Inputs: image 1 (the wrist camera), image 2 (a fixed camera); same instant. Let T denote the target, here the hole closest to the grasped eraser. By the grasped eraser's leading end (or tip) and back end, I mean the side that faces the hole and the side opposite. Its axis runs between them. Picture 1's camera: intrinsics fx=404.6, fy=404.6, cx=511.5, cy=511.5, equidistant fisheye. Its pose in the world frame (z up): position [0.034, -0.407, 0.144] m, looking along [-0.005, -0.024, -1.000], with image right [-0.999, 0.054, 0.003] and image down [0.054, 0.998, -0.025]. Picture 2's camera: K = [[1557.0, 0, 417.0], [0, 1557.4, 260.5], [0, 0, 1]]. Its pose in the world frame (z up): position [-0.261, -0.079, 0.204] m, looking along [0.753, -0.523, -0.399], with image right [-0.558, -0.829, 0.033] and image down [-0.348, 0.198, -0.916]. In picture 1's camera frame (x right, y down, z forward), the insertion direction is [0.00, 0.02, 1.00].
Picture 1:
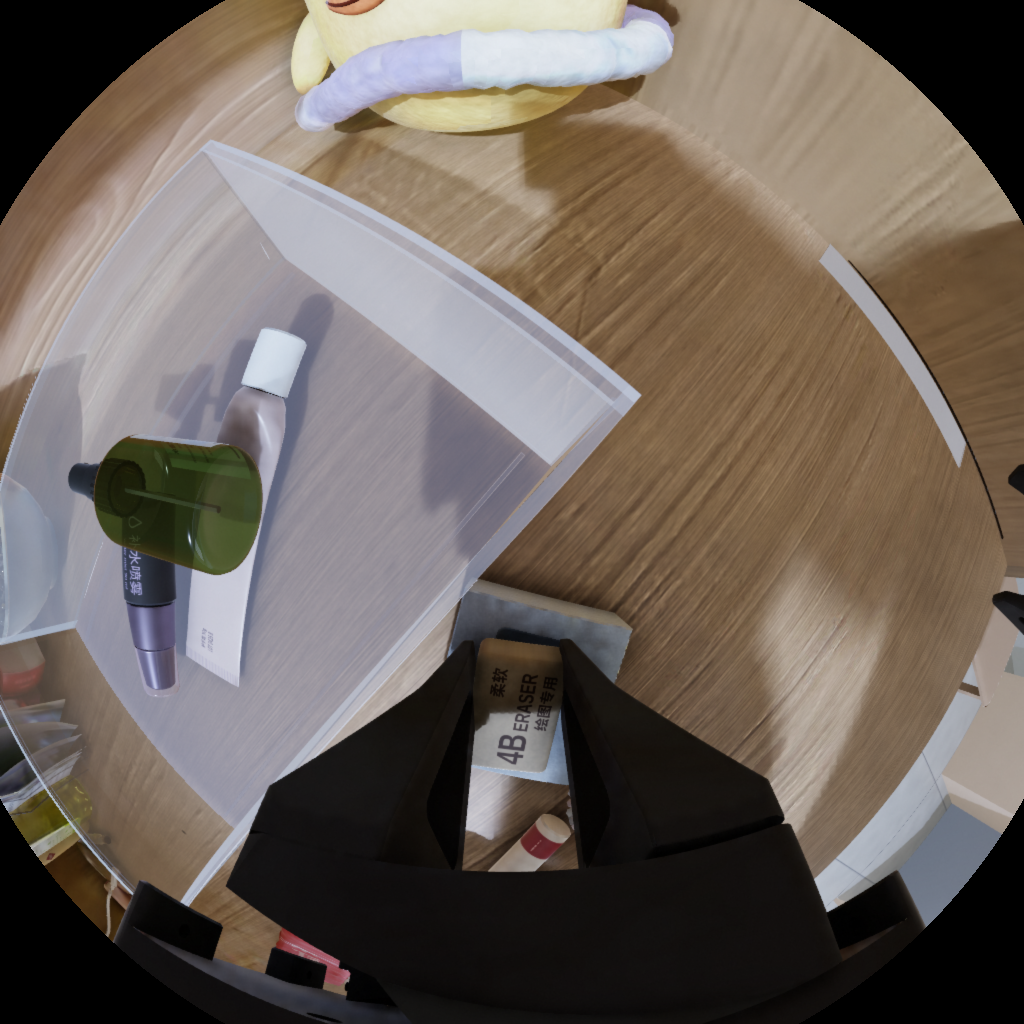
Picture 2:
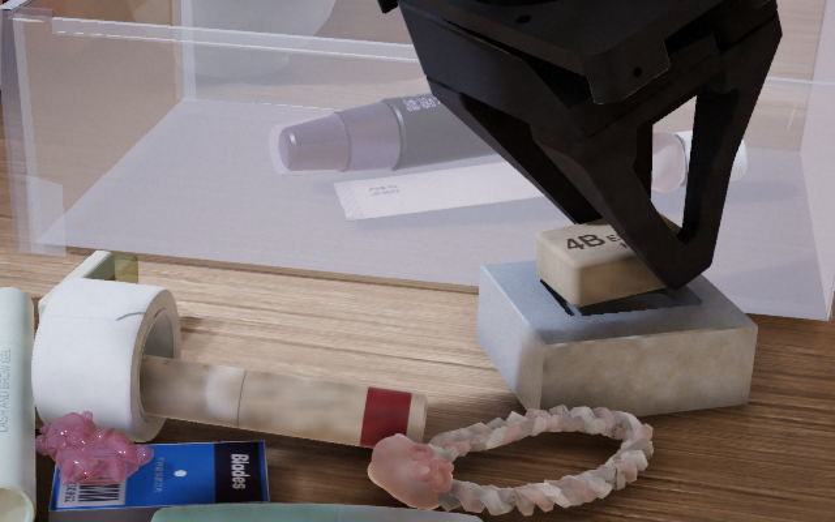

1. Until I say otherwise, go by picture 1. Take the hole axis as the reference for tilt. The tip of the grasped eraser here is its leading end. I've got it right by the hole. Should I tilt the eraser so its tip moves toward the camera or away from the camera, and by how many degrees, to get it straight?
Tip away from the camera, 4.3°
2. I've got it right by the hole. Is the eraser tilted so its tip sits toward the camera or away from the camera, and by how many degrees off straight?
Tip toward the camera, 4.3°
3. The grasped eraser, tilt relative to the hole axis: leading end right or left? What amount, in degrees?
Right, 1.0 degrees
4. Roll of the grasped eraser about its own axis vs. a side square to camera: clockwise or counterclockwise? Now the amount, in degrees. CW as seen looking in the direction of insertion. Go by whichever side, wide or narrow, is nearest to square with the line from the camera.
Clockwise, 8.0 degrees
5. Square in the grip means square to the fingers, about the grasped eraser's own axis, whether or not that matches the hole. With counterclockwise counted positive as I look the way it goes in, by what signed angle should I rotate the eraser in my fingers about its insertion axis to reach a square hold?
9.7°
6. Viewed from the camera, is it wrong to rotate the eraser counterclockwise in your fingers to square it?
No
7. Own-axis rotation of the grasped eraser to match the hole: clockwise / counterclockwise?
Clockwise
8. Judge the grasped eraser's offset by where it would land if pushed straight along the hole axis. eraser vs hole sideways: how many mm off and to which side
2.8 mm, left
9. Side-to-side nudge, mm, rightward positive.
2.8 mm
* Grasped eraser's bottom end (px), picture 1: (514, 697)
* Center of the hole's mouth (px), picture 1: (523, 693)
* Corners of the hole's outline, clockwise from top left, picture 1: (499, 625), (581, 645), (545, 752), (468, 735)
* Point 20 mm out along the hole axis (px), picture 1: (525, 723)
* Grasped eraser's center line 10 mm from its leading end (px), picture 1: (513, 713)
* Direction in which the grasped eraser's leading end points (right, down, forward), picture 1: [0.01, -0.05, 1.00]
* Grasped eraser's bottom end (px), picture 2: (614, 278)
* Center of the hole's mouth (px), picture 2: (620, 291)
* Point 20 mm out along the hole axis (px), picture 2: (626, 224)
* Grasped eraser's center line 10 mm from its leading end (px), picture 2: (615, 246)
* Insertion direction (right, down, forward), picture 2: [-0.03, 0.92, 0.40]
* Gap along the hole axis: 2.7 mm
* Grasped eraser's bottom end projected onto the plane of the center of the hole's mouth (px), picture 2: (613, 287)
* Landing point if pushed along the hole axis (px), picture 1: (514, 694)
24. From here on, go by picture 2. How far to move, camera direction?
2.1 mm toward the camera.
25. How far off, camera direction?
2.1 mm too far from the camera.
